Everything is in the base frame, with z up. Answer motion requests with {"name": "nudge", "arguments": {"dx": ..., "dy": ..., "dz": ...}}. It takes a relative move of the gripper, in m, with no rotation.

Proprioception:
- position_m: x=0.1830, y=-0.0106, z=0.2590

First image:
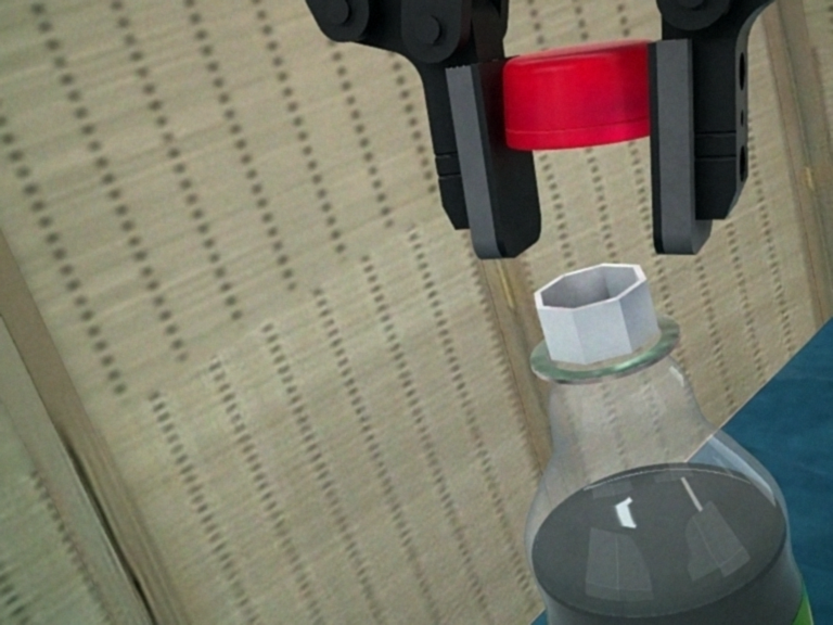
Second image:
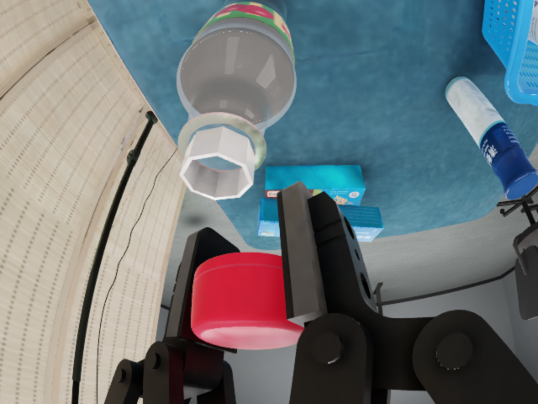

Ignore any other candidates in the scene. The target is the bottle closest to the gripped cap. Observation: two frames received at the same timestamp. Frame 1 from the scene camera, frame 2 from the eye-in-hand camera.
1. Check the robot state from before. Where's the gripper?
x=0.1830, y=-0.0106, z=0.2590
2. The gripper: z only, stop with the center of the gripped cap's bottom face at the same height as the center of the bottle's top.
{"name": "nudge", "arguments": {"dx": 0.0000, "dy": 0.0000, "dz": -0.0341}}
